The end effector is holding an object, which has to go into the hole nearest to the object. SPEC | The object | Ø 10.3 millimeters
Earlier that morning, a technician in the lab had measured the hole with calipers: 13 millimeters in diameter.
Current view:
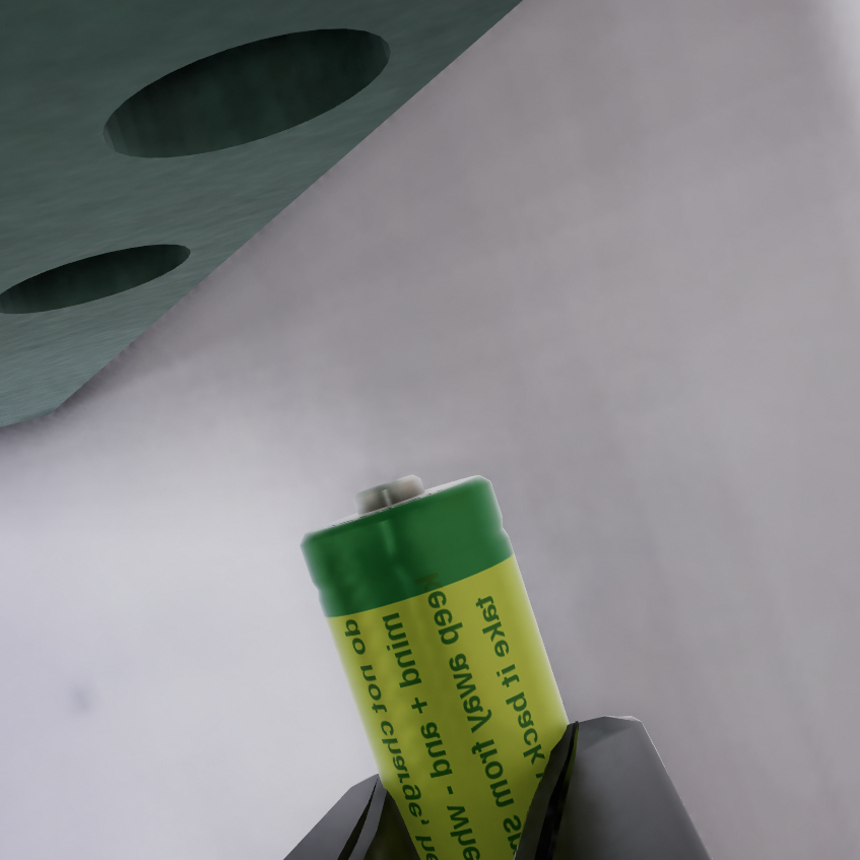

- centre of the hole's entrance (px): [248, 98]
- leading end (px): [385, 483]
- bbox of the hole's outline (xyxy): [103, 29, 388, 157]
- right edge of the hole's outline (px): [390, 52]
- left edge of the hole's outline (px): [105, 144]
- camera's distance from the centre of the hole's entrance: 5.9 cm
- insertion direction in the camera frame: [-0.31, -0.94, -0.12]
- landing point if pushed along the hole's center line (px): [272, 136]
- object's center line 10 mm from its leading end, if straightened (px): [444, 668]
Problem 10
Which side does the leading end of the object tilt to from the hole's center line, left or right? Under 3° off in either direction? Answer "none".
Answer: none
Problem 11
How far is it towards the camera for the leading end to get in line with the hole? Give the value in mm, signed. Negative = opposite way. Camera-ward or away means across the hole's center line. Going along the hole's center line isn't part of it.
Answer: +6.7
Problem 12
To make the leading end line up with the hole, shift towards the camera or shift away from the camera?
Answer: towards
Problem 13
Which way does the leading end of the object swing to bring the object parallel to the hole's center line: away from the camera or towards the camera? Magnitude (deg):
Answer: 0°
